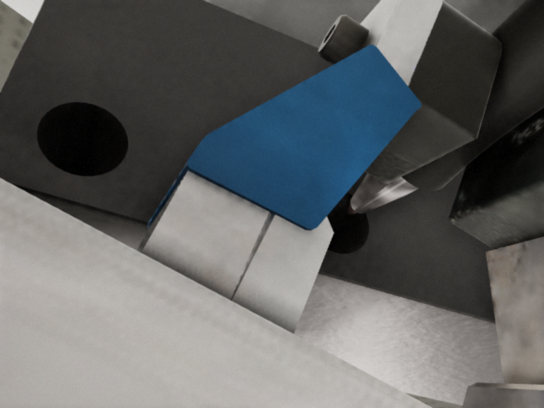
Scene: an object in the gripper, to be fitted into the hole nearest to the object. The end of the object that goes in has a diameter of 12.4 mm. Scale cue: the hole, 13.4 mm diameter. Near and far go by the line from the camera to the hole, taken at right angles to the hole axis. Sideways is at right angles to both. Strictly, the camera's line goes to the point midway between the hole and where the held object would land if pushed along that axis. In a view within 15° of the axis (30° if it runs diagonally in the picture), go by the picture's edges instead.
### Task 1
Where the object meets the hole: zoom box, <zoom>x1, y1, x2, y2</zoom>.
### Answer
<zoom>260, 130, 420, 290</zoom>
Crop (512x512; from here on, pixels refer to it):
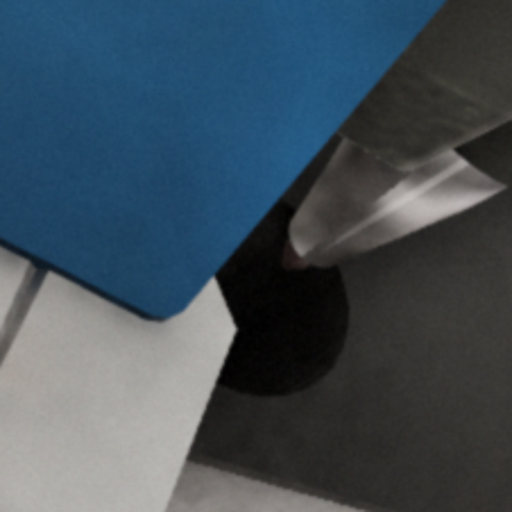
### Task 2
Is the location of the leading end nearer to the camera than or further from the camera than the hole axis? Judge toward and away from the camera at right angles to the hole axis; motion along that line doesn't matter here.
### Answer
further
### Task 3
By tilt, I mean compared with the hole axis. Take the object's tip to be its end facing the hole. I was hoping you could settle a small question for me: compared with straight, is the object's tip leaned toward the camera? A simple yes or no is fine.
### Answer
Yes
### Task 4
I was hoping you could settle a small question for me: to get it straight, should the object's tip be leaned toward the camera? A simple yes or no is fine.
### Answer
No
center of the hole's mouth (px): [244, 283]
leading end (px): [285, 265]
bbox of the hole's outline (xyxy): [136, 176, 348, 396]
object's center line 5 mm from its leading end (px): [335, 222]
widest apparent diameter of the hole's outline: 244 px
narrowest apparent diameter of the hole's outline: 184 px
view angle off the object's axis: 45.0°
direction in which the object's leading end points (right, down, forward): [-0.44, 0.47, 0.77]
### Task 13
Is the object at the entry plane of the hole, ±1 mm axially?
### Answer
yes
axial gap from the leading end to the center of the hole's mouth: 0.3 mm
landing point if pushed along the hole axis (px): [282, 267]
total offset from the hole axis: 3.0 mm
